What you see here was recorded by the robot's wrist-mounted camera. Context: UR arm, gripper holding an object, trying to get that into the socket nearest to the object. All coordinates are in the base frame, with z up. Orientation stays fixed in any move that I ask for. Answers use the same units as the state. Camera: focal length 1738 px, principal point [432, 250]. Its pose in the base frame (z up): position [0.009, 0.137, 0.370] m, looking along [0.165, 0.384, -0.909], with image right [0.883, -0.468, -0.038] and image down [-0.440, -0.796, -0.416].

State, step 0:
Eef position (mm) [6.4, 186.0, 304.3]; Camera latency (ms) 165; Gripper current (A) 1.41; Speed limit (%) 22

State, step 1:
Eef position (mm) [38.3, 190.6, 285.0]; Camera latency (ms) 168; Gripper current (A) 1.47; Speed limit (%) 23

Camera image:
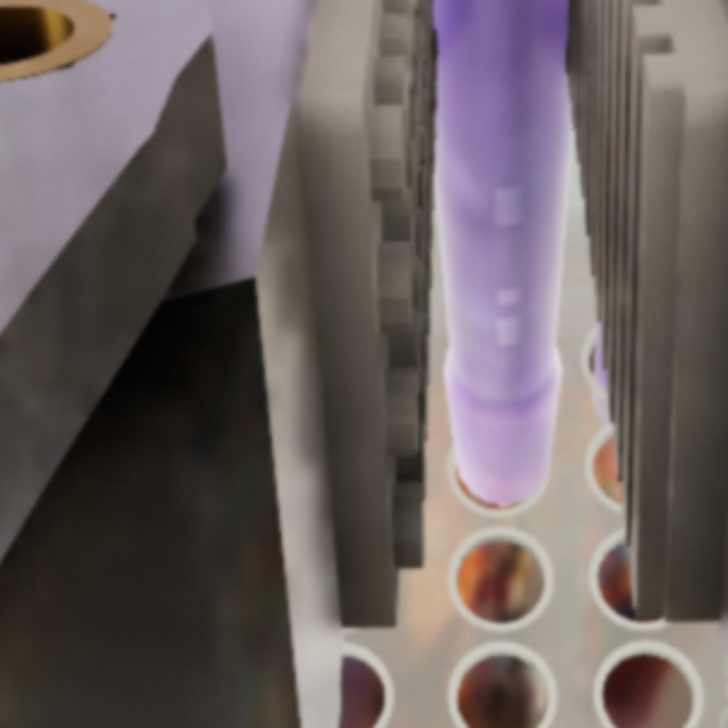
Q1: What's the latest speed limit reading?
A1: 23%
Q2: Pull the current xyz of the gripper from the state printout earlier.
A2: [38.3, 190.6, 285.0]
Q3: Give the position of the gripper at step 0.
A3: [6.4, 186.0, 304.3]
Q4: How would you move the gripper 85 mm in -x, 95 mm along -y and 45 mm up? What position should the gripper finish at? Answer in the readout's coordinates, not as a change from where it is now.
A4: [-46.7, 95.6, 330.0]
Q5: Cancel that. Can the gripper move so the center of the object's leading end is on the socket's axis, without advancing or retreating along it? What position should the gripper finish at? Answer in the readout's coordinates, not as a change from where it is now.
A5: [36.0, 187.3, 285.0]
